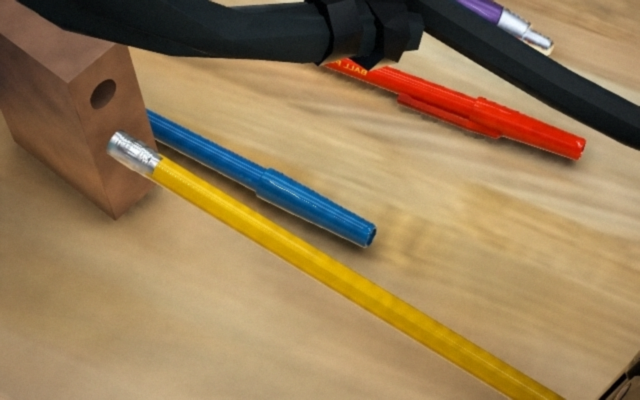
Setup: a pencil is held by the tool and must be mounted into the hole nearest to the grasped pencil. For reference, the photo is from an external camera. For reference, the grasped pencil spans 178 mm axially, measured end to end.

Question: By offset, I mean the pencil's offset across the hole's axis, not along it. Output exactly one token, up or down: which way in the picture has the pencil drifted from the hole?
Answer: down
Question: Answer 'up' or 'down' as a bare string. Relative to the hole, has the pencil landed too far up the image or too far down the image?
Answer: down
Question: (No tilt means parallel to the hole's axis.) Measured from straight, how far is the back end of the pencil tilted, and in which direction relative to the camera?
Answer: 11°, away from the camera
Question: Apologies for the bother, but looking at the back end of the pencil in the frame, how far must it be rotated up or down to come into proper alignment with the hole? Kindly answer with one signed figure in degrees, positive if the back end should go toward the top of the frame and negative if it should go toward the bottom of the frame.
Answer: -5°
